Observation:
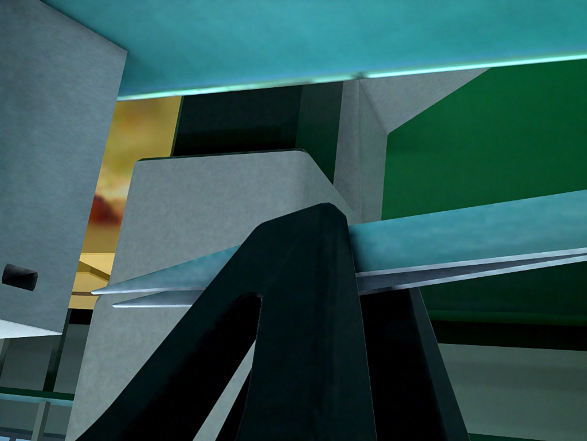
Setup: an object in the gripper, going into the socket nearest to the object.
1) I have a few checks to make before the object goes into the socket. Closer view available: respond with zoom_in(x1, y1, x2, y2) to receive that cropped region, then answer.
zoom_in(0, 170, 250, 420)
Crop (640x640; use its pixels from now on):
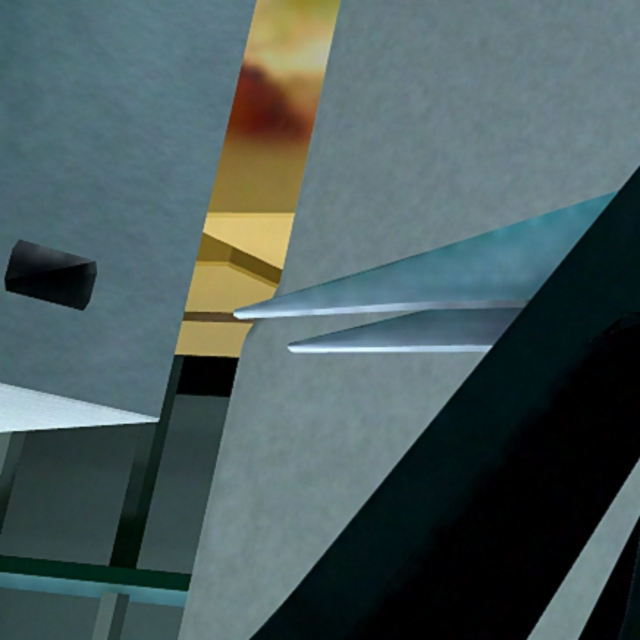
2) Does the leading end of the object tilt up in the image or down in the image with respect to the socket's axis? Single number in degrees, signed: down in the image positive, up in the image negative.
1
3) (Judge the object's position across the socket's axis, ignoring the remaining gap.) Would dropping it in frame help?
No
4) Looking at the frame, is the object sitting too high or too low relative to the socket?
Too low
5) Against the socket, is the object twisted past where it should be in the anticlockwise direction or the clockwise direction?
clockwise
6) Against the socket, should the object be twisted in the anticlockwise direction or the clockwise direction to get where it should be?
anticlockwise
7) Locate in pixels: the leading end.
(265, 330)
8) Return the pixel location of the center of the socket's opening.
(51, 275)
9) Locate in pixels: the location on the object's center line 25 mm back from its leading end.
(464, 299)
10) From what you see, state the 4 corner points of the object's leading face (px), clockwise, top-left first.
(235, 306), (298, 345), (294, 354), (231, 315)
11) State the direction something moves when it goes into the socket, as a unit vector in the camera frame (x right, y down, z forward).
[-0.73, 0.15, 0.67]
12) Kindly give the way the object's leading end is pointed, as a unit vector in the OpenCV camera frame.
[-0.72, 0.16, 0.67]
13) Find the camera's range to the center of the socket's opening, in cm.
16.3 cm
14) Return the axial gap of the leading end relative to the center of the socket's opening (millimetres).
34.1 mm
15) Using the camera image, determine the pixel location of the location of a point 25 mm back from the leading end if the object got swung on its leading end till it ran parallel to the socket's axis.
(466, 304)
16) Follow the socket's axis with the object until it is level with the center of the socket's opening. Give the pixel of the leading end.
(63, 357)
